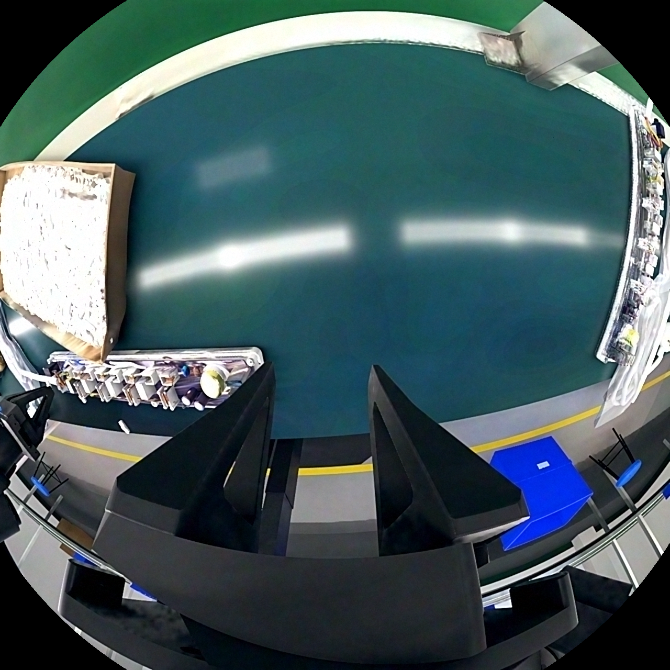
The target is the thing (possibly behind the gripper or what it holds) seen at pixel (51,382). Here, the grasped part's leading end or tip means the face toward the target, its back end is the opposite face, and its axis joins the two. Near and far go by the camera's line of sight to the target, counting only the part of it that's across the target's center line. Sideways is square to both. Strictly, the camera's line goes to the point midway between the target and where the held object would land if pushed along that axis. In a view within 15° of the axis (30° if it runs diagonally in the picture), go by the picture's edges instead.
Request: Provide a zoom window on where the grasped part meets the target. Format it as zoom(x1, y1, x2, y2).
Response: zoom(0, 340, 100, 440)
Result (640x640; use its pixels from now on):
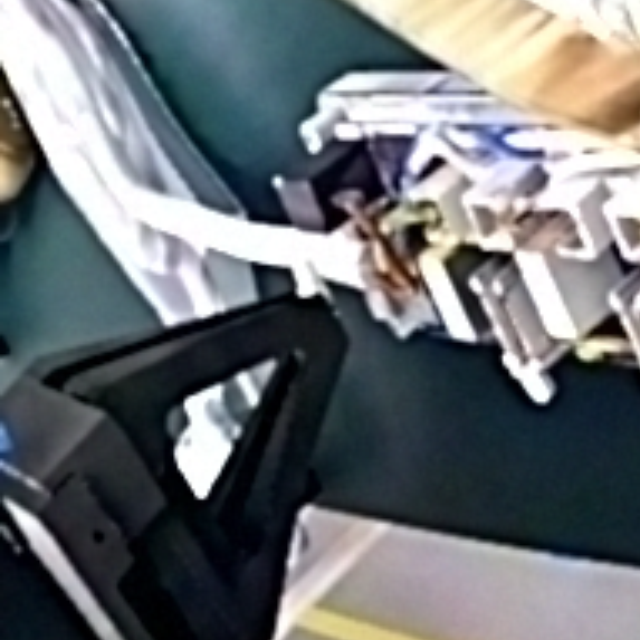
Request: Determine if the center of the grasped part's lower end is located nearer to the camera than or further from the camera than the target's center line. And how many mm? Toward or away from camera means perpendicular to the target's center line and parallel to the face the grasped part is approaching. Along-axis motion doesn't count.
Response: Can't tell exactly from this view: probably between 2.0 mm nearer and 8.0 mm further. I'd look again from closer, or from another side.
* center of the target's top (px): x=331, y=269
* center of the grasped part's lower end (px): x=321, y=293
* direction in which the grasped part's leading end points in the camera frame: [0.02, -0.38, 0.92]
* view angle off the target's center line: 68°
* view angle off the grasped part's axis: 68°
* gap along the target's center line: 4.5 mm
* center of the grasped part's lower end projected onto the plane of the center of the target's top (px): x=334, y=282
